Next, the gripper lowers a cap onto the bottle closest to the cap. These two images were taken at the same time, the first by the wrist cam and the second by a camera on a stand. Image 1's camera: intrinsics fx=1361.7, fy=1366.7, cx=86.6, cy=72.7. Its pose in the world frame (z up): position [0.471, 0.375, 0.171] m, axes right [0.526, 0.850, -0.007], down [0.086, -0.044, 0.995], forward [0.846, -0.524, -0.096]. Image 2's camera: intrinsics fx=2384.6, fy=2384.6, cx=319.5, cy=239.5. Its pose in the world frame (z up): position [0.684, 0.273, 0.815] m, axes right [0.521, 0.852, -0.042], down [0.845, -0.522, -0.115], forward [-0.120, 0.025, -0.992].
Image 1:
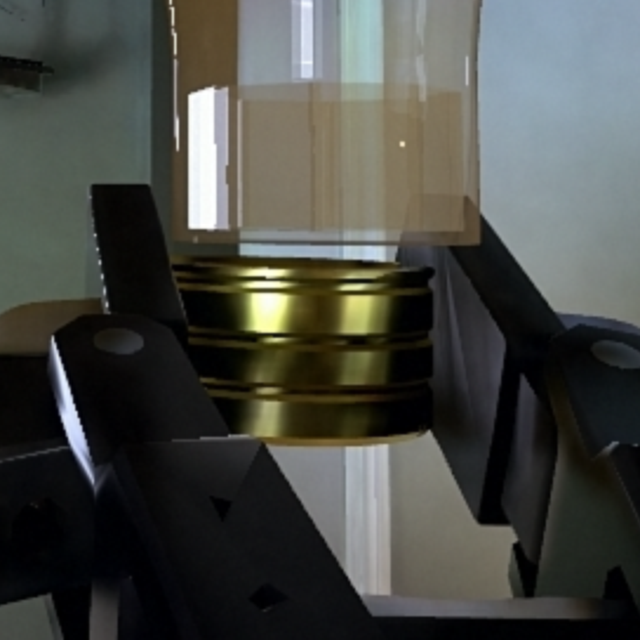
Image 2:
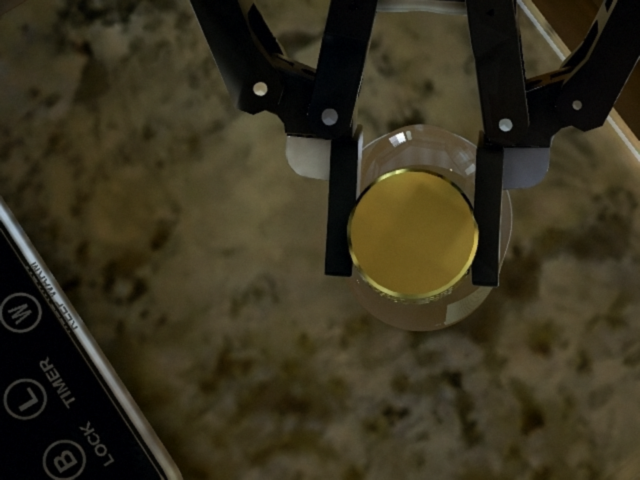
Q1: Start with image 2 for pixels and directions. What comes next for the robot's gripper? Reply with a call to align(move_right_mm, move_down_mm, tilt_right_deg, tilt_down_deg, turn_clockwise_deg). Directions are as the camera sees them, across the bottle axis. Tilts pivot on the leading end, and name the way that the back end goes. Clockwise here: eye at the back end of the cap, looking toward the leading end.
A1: align(1.9, -16.1, 1, 0, 0)
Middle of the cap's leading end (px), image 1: (284, 261)
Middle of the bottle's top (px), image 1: (323, 241)
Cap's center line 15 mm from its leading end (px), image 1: (283, 391)
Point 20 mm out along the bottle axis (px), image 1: (325, 434)
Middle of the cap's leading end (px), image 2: (413, 241)
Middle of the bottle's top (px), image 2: (420, 183)
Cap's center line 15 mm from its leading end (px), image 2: (412, 234)
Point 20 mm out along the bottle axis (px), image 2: (420, 172)
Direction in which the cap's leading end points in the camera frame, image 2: [0.06, 0.11, 0.99]
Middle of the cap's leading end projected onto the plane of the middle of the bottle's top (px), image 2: (413, 242)
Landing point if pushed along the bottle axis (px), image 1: (284, 237)
